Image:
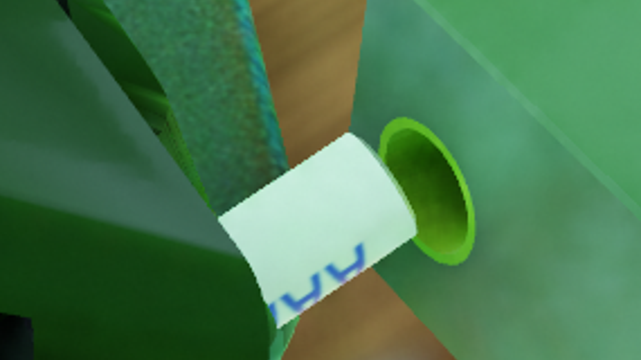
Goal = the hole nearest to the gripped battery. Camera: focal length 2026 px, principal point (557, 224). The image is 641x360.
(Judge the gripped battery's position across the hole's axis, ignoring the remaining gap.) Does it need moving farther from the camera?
Yes.
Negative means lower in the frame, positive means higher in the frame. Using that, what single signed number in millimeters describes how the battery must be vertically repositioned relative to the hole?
-2 mm
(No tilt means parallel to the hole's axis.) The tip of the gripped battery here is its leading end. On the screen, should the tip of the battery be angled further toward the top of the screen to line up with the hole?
No
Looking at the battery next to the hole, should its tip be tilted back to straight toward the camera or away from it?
Its tip should be tilted back away from the camera.
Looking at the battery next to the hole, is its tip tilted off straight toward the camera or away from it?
Its tip is tilted off toward the camera.
